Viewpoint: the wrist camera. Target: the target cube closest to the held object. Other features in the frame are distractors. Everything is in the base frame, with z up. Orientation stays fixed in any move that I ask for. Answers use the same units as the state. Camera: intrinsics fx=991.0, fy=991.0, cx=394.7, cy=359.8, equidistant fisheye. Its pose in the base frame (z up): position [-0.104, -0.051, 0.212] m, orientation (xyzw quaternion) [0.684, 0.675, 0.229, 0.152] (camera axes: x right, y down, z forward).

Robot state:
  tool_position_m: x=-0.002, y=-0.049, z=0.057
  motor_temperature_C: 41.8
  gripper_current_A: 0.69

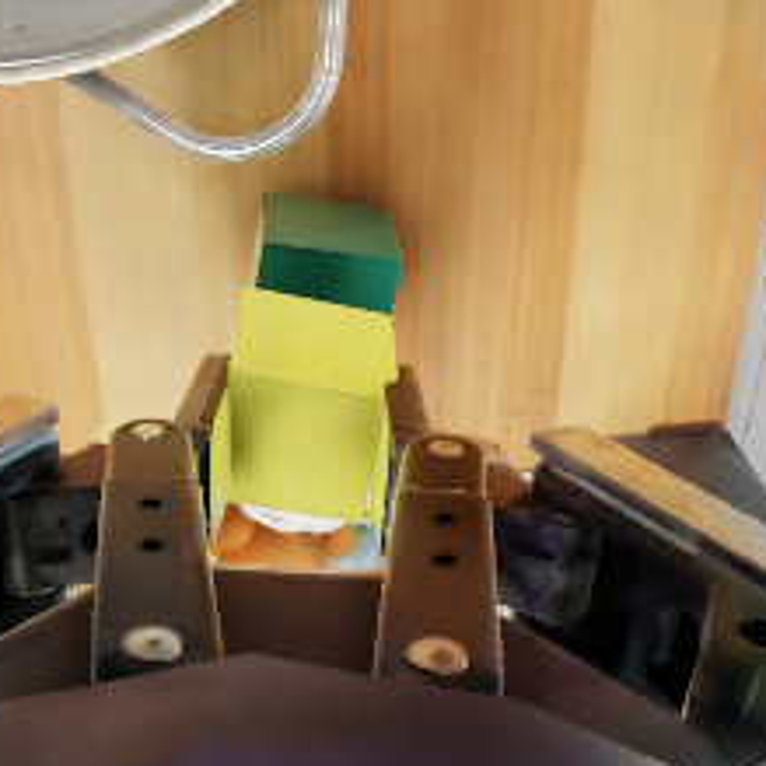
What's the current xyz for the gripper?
x=-0.002, y=-0.049, z=0.057
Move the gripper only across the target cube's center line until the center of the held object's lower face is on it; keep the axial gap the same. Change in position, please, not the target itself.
x=-0.003, y=0.004, z=0.000
